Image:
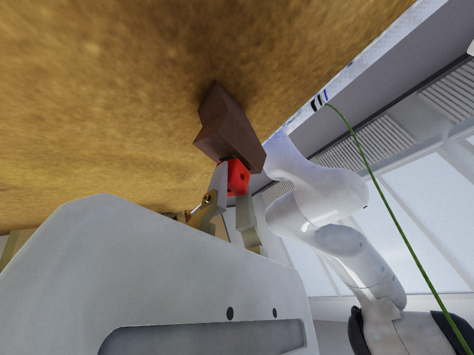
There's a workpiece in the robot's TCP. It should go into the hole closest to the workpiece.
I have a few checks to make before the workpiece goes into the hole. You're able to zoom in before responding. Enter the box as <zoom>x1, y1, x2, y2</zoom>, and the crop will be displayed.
<zoom>190, 100, 290, 200</zoom>
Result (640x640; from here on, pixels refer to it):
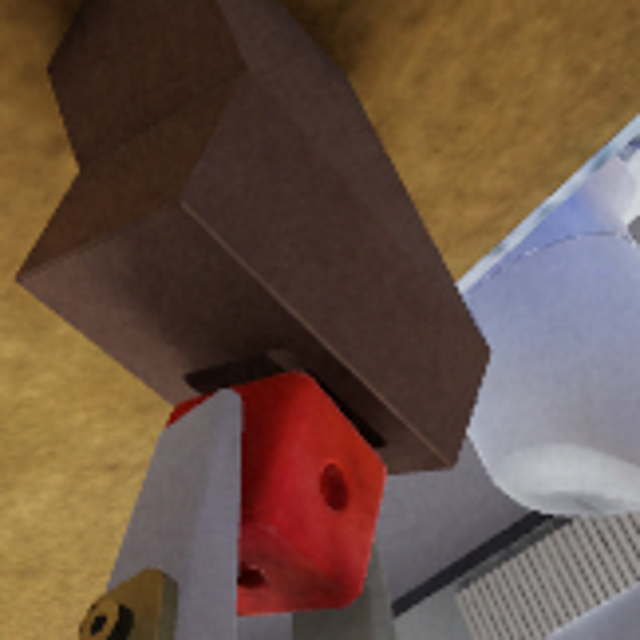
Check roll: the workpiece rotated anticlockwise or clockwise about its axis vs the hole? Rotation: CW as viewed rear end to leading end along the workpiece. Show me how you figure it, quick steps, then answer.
Across its leading end, its midline runs from (220, 446) to (351, 416)
Matched to the hole, that would run from (226, 451) to (345, 410)
So it's rolled about 7° clockwise
Final answer: Clockwise
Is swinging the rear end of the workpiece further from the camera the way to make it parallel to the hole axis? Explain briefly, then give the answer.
If it were straight, the workpiece would be seen about 63° from end-on
It's seen about 55° from end-on
Its rear end leans 63 - 55 = 8° nearer to the camera, so its leading end points further from the camera
Final answer: Yes
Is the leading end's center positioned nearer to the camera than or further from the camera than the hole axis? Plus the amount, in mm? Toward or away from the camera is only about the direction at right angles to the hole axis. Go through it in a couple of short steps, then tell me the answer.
Leading end at (282, 432), hole at (282, 410)
Gap along the axis ≈ 8.2 mm
Pushed straight in, it lands at (296, 399)
Its miss has a component of 15.4 px nearer to the camera
Scale that way ≈ 2.27 px/mm
Offset = 15.4 / 2.27 = 6.8 mm
Final answer: 6.8 mm nearer
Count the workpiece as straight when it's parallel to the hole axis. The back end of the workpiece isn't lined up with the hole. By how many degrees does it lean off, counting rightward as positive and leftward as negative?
+5°
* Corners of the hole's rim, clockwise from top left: (176, 375), (285, 347), (391, 446), (280, 461)
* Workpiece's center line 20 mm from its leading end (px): (259, 513)
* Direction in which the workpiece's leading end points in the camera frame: [0.22, -0.82, 0.53]
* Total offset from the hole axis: 7.0 mm
